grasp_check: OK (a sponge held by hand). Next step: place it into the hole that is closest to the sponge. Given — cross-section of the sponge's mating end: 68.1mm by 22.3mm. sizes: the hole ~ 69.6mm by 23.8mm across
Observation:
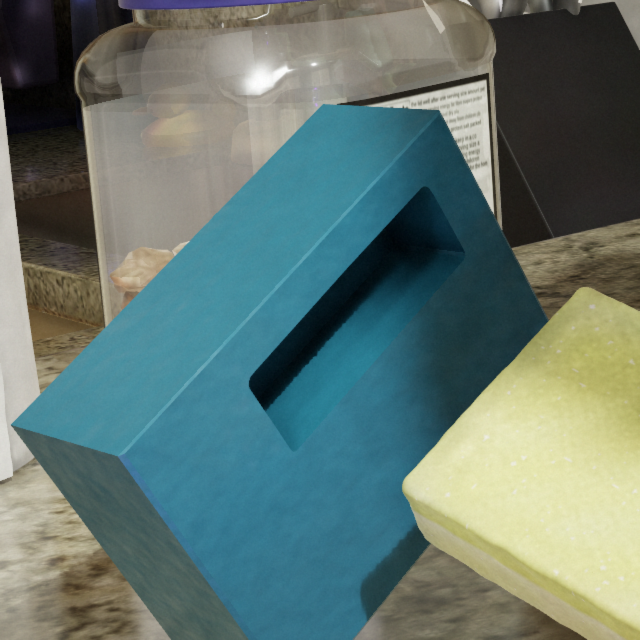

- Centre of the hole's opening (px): (361, 315)
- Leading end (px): (500, 406)
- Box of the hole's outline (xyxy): [245, 180, 467, 455]
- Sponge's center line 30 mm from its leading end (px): (603, 462)
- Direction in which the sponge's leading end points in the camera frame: [-0.70, -0.38, 0.60]
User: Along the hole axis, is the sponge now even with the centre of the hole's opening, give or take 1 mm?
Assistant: No
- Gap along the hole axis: 28 mm
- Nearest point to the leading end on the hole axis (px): (447, 330)
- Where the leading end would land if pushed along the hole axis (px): (414, 388)
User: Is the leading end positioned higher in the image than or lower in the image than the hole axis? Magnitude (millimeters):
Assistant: Lower, 15 mm
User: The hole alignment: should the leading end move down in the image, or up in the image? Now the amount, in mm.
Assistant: Up, 15 mm
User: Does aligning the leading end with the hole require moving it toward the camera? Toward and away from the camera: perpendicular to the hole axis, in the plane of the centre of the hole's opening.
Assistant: Yes
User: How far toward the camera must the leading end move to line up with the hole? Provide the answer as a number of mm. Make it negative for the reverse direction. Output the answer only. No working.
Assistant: 22
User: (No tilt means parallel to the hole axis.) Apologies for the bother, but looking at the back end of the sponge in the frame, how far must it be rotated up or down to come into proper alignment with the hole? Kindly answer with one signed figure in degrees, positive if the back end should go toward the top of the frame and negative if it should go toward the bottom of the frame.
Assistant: +14°
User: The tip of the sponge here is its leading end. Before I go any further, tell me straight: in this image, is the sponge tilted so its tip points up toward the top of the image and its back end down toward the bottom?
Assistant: Yes
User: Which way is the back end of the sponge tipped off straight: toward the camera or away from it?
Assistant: The back end is tipped away from the camera.
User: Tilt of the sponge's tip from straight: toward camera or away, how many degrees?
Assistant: Toward, 10°
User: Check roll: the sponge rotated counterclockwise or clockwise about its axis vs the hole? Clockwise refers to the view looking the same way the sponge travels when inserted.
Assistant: Counterclockwise
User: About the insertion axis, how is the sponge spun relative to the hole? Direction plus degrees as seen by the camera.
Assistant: CCW 2°
